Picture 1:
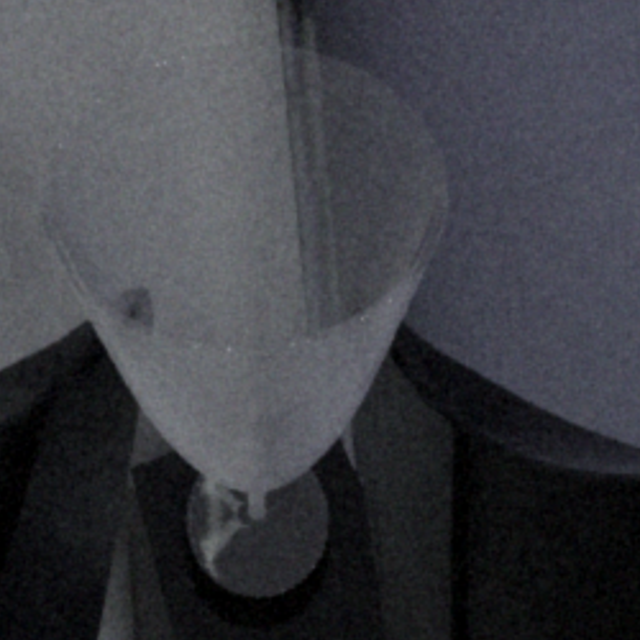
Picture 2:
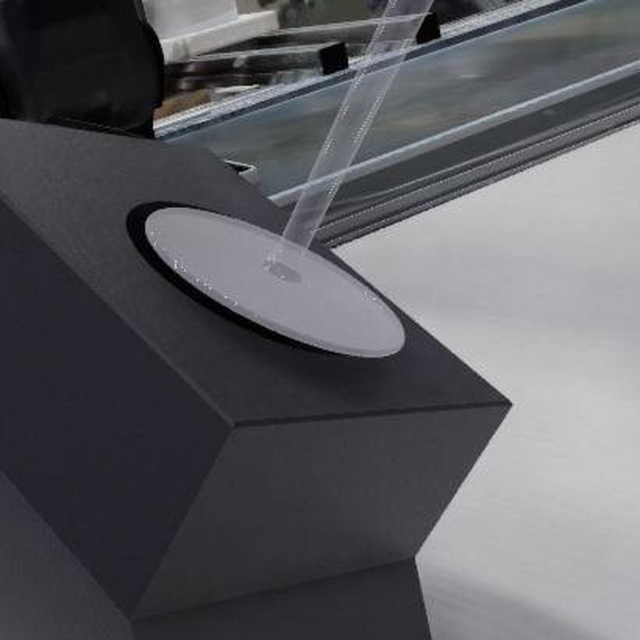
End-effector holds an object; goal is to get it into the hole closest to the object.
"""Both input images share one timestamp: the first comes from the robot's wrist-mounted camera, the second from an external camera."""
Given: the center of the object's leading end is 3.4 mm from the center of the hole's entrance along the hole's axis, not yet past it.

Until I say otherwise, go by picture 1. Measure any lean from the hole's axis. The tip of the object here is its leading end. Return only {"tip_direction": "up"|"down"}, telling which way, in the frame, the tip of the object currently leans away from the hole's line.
{"tip_direction": "up"}
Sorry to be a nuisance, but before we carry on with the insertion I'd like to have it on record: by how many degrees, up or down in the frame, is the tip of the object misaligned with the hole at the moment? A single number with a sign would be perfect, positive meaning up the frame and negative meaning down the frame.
+3.3°
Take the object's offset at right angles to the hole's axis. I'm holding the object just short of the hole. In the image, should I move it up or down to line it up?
down
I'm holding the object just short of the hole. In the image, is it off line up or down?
up
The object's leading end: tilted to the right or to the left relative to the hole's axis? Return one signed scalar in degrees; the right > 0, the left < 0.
0.3
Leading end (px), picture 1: [257, 515]
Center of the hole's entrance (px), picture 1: [256, 542]
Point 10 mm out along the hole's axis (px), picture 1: [255, 535]
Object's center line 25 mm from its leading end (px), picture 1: [256, 499]
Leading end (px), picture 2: [275, 282]
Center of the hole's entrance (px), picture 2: [254, 275]
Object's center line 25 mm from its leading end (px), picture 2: [329, 170]
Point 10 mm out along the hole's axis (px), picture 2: [275, 233]
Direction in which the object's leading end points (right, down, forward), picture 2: [-0.41, 0.82, 0.40]
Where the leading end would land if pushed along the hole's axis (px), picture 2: [267, 297]
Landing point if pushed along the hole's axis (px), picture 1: [257, 517]
